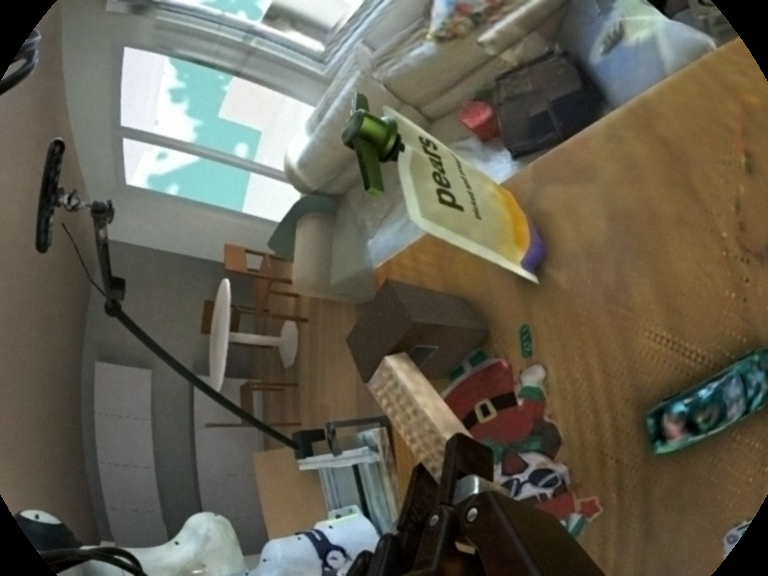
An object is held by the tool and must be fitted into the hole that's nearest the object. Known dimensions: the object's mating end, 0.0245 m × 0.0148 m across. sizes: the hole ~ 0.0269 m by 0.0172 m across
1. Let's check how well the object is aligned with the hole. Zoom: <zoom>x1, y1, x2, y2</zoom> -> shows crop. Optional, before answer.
<zoom>270, 320, 450, 500</zoom>
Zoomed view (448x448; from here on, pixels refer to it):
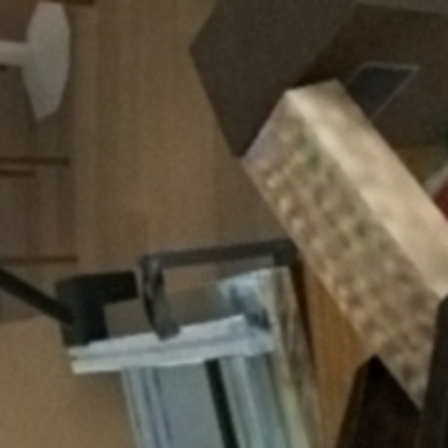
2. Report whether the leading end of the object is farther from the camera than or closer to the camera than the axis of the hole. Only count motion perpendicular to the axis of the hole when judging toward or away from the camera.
closer
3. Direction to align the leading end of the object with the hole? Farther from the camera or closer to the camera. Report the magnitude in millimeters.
15.3 mm farther
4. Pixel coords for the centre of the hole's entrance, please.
[357, 105]
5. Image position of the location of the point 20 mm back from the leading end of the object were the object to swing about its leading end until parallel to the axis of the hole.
[326, 200]
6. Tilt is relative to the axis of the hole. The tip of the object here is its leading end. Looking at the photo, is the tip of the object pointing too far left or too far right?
It's pointing too far left.
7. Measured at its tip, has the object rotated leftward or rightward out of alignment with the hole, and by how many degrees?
Leftward, 8.7°
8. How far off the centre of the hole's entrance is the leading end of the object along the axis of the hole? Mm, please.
3.3 mm
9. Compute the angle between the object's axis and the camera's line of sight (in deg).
67.7
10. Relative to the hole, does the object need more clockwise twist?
Yes.
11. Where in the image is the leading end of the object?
[287, 121]
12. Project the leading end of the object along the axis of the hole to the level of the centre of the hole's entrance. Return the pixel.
[281, 108]
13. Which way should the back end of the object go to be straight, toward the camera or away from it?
Toward the camera, by 5.6°.
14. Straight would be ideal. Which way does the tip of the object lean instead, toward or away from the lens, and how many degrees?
Toward the lens, 5.6°
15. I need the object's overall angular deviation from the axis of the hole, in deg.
10.3
